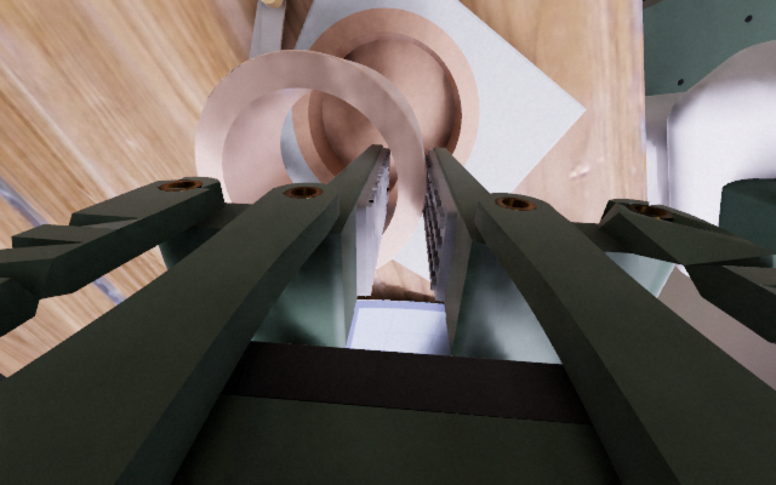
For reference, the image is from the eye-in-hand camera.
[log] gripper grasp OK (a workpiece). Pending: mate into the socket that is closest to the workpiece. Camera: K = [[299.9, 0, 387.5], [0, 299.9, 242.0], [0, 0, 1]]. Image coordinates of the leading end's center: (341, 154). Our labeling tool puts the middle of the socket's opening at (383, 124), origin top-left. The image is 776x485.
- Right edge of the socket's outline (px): (461, 125)
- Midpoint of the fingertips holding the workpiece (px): (406, 177)
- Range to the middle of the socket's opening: 17.1 cm
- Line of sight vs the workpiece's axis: 18°
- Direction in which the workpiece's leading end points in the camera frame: [0.08, -0.48, 0.88]
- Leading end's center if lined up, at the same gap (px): (379, 131)

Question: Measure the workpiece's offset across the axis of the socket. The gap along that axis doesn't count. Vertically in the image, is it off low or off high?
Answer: Low

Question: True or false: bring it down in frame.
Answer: False
